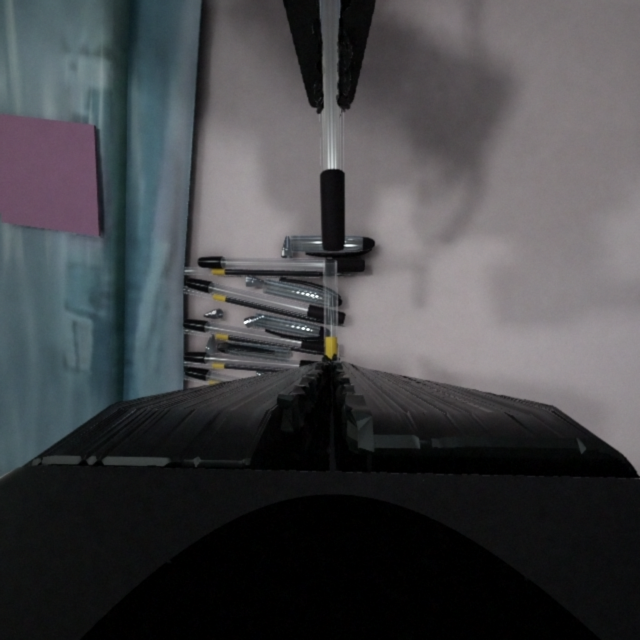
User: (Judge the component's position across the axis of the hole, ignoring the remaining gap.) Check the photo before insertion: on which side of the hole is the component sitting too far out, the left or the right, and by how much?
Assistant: The left, 1.5 mm

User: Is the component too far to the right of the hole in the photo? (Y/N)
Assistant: N

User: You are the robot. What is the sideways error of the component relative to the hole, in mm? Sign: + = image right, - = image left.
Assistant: -1.5 mm

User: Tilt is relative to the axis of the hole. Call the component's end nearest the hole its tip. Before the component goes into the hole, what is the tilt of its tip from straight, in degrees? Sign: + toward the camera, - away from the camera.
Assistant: -17.7°
